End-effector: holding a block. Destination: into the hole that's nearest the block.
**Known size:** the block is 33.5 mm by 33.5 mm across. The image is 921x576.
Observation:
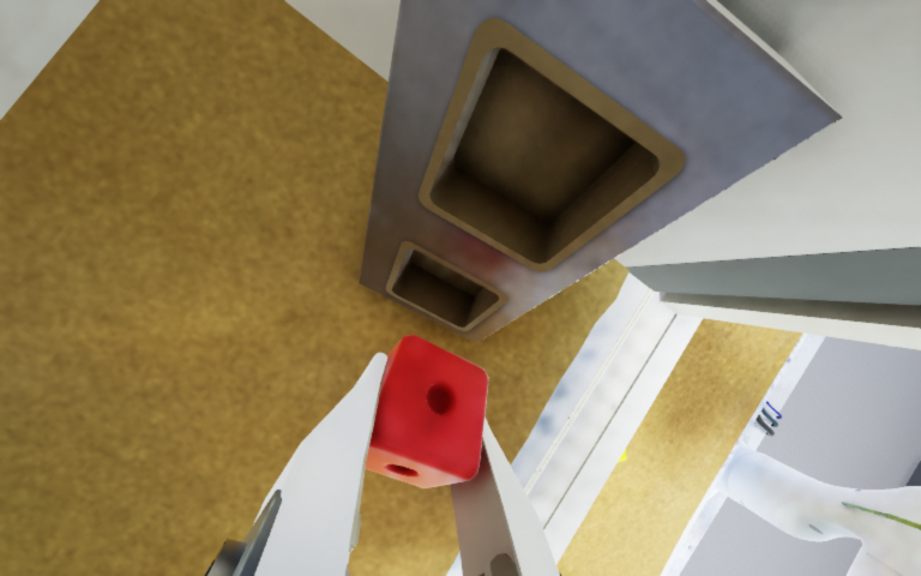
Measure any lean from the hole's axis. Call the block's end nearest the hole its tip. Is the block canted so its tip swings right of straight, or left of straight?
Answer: Left
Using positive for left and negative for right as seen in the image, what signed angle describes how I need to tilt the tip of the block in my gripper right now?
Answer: -5.5°
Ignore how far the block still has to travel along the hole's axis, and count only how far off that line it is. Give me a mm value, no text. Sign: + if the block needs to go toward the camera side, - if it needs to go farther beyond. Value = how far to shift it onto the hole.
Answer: 2
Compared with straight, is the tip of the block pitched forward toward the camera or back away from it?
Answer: The tip is pitched back away from the camera.
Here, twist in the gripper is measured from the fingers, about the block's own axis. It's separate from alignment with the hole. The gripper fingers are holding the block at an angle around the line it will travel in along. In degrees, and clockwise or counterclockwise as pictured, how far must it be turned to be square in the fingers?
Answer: 3.2 degrees, clockwise
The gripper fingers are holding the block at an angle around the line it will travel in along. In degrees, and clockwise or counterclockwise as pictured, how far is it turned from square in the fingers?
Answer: 3.2 degrees, counterclockwise
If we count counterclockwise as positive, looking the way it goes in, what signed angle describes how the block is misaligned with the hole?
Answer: -5.1°
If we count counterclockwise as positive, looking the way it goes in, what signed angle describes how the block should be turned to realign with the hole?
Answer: 5.1°
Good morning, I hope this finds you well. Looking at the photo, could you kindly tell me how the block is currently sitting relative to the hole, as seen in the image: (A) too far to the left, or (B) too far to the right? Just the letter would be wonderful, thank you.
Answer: B
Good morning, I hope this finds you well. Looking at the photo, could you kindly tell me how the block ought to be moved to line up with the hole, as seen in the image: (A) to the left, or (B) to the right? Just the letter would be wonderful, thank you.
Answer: A
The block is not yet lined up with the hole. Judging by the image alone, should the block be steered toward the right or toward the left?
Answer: Toward the left
